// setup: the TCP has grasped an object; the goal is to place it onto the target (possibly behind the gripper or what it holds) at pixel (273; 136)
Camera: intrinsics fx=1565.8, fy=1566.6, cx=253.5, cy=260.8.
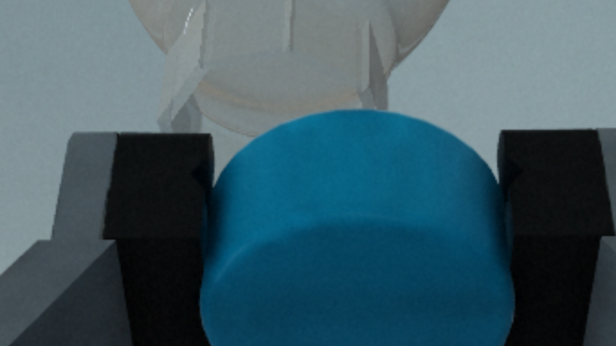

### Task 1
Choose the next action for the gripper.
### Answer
Shift the object 9.2 mm left. Then guide it straight on.
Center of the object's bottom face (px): (355, 213)
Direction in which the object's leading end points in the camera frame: [0.04, -0.74, 0.67]
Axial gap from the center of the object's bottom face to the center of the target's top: 12.2 mm
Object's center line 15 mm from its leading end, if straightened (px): (353, 322)
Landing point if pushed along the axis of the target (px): (357, 134)
